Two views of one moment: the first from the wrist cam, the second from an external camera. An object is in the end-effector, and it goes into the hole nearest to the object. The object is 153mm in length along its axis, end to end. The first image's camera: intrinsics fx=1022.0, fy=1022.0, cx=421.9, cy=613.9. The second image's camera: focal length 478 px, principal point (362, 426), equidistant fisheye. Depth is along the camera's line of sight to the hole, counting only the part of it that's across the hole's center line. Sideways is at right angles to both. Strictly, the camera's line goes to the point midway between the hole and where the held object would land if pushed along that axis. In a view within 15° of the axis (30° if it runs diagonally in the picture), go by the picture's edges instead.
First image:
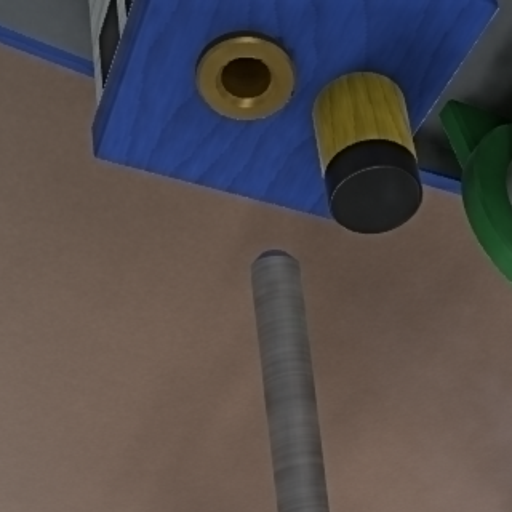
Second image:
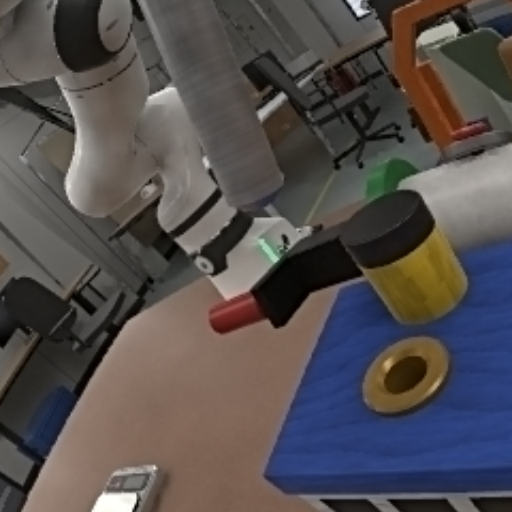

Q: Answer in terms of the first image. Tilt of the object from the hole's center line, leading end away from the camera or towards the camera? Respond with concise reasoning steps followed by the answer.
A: Leading end at (273, 255)
30 mm back along its center line: (295, 442)
If it were straight, that would be at (297, 421)
The difference has a component of 27.3 px away from the camera
At about 3.34 px/mm, that's 27.3 / 3.34 = 8.2 mm
Its rear end leans asin(8.2 / 30) = 16° that way, so its leading end points towards the camera
Answer: Towards
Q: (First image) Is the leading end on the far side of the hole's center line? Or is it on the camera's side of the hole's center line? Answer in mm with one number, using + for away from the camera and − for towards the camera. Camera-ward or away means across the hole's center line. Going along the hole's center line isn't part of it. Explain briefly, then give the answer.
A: The first image: leading end at (273, 255), hole at (246, 82)
The second image: leading end at (260, 203), hole at (402, 370)
Let g be the gap along the axis, d the offset away from the first image's camera, and s the offset to the right in the first image
s ≈ 0.3 mm
In the first image it looks 24.3 mm out along the axis: 0.68 g + 0.73 d = 24.3
In the second image it looks -1.4 mm across the axis (right is positive): 0.98 d + 0.18 s = -1.4
Solving: g = 37.3 mm, d = -1.5 mm
Answer: -1.5
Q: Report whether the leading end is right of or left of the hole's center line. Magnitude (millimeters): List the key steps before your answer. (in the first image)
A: Leading end at (273, 255), hole at (246, 82)
Gap along the axis ≈ 37.5 mm
Pushed straight in, it lands at (247, 74)
Its miss has a component of 2.0 px right
Scale that way ≈ 5.91 px/mm
Offset = 2.0 / 5.91 = 0.3 mm
Answer: Right, 0.3 mm
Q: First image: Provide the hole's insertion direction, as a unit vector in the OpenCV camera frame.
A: [-0.16, -0.93, 0.32]
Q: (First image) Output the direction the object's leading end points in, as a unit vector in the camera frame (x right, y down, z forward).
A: [-0.12, -0.99, 0.06]
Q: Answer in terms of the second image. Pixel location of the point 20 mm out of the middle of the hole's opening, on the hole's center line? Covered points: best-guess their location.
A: (340, 287)
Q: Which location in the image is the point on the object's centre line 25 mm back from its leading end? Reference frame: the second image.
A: (189, 35)
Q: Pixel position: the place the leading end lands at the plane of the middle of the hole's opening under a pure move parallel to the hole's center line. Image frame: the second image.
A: (394, 374)
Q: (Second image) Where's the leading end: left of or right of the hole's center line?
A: Left
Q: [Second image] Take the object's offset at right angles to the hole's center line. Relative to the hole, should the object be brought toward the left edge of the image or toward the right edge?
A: It should be brought toward the right edge.
